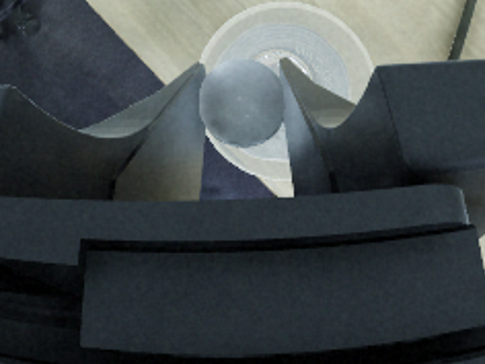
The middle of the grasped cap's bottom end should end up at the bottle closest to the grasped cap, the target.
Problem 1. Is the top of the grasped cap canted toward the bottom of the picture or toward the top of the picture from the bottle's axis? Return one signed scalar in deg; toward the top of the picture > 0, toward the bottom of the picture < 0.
3
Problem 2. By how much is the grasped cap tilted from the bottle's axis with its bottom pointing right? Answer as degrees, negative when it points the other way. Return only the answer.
-4
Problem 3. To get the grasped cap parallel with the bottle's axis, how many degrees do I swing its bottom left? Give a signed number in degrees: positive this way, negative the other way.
-4
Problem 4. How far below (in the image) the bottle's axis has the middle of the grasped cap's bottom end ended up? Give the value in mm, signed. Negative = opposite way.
6.2
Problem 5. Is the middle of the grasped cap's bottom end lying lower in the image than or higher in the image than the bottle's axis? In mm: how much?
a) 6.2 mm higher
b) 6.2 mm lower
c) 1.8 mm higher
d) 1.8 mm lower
b
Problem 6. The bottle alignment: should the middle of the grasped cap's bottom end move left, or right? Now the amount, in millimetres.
right, 10.4 mm
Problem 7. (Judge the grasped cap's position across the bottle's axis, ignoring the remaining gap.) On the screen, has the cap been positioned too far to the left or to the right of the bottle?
It has been positioned too far to the left.
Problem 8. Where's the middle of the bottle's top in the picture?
(276, 85)
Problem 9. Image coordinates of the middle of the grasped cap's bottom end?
(243, 103)
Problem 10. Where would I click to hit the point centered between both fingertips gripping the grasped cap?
(239, 68)
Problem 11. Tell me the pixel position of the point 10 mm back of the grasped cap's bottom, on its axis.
(241, 101)
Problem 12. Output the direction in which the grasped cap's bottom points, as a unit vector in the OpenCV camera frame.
[0.05, 0.14, 0.99]
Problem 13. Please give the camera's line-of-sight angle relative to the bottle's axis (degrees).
4°
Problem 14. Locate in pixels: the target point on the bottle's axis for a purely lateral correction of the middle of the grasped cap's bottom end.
(275, 84)
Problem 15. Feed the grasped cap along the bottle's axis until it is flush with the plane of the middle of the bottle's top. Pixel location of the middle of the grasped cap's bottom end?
(246, 103)
